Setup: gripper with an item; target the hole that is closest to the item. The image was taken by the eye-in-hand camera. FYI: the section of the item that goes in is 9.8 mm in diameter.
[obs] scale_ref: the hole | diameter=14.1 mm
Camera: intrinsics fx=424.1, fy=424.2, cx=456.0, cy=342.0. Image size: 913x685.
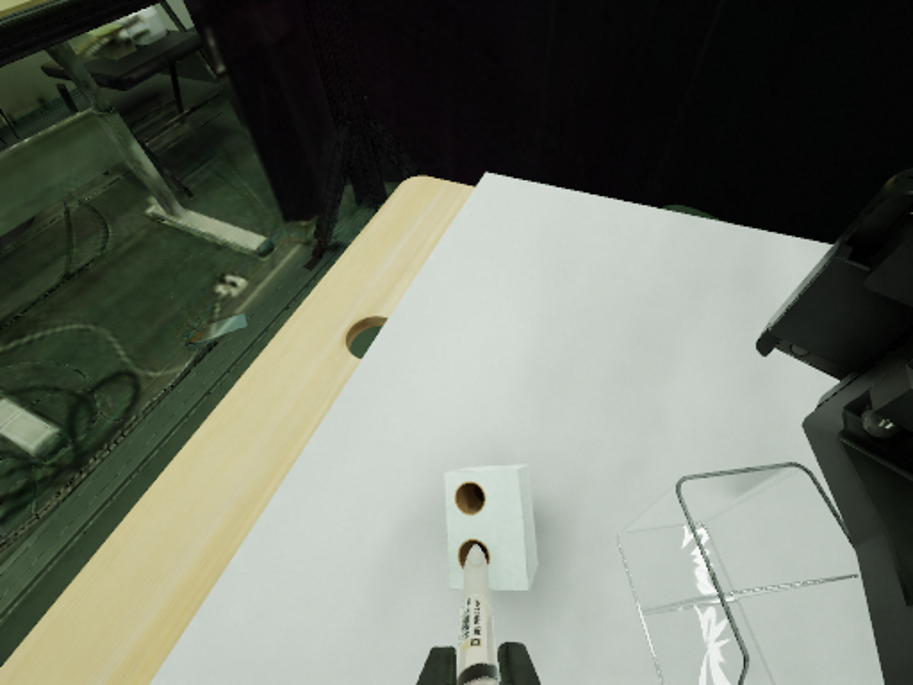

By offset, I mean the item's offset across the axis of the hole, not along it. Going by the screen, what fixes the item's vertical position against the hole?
Bring it lower
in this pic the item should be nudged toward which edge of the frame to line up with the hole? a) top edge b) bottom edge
b
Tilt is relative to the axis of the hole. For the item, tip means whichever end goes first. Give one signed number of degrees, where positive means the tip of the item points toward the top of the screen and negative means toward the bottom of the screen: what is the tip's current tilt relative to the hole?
7
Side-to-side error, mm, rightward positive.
2 mm
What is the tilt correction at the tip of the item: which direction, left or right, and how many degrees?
Right, 13°
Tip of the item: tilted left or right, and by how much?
Left by 13°
